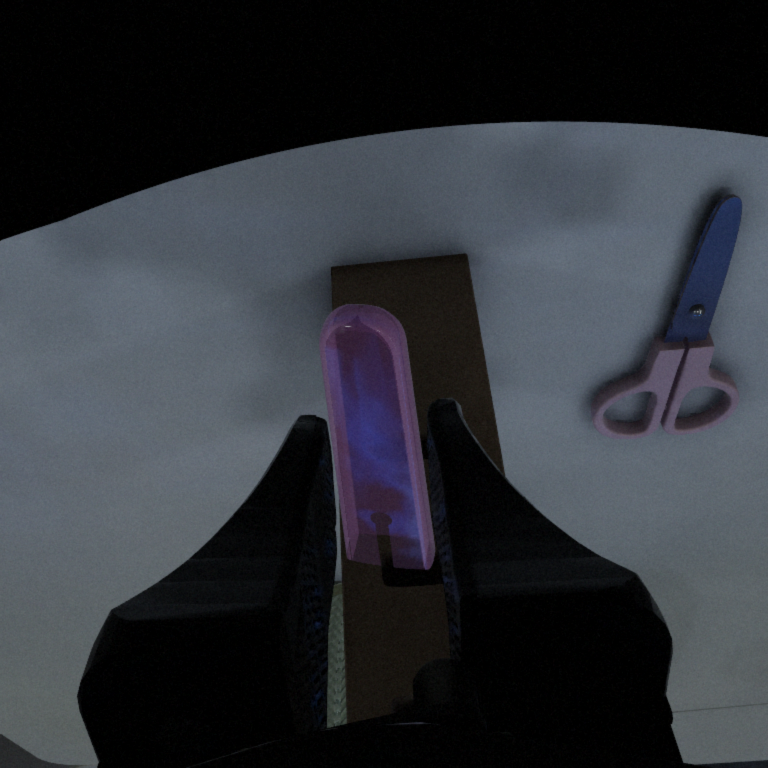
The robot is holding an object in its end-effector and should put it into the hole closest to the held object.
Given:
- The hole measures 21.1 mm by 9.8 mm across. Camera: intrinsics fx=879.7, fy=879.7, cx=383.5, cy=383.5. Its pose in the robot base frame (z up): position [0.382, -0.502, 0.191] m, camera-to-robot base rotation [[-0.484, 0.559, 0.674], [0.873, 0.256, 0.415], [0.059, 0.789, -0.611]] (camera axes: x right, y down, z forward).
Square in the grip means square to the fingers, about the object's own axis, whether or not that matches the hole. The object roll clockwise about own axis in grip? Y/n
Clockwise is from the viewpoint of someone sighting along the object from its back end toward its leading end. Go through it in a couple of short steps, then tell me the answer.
Across its leading end, its midline runs from (348, 545) to (434, 556)
Square in the fingers, that would run from (347, 554) to (434, 547)
So it's rolled about 13° clockwise
Answer: yes
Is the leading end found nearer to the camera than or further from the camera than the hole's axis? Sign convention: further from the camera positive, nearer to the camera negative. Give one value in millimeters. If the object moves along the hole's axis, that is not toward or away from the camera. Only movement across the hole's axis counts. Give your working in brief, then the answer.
Leading end at (390, 551), hole at (426, 565)
Gap along the axis ≈ 15.9 mm
Pushed straight in, it lands at (395, 582)
Its miss has a component of 13.8 px nearer to the camera
Scale that way ≈ 4.02 px/mm
Offset = 13.8 / 4.02 = 3.4 mm
Answer: -3.4
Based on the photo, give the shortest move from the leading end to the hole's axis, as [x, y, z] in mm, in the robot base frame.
[-4.1, 6.2, -3.7]
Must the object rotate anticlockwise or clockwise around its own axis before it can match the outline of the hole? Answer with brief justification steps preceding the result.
Across its leading end, its midline runs from (348, 545) to (434, 556)
Matched to the hole, that would run from (347, 555) to (434, 547)
So it's rolled about 14° clockwise
Answer: anticlockwise
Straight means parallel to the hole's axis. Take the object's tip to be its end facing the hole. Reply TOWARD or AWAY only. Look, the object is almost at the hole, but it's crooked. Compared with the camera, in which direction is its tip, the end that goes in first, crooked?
TOWARD
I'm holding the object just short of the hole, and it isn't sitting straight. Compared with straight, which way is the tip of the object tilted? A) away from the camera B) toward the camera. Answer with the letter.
B
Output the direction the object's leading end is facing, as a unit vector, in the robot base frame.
[0.83, 0.54, 0.11]
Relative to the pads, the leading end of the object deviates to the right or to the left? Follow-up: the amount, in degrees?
1° right
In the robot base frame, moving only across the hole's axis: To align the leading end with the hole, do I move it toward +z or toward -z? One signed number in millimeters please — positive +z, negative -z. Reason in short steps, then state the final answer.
Move to the right ≈ 7.6 mm, along [-0.55, 0.84, -0.03]
Move further from the camera ≈ 3.4 mm, along [0.02, -0.03, -1.00]
z: 7.6 × -0.03 + 3.4 × -1.0 = -3.6 mm
Answer: -3.6
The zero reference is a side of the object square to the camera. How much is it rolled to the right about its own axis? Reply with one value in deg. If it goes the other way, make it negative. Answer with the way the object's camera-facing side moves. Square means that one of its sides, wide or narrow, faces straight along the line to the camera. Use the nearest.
-17
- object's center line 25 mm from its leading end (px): (381, 480)
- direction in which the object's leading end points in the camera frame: [0.08, 0.69, 0.72]
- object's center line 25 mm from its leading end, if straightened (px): (381, 491)
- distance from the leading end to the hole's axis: 8.3 mm
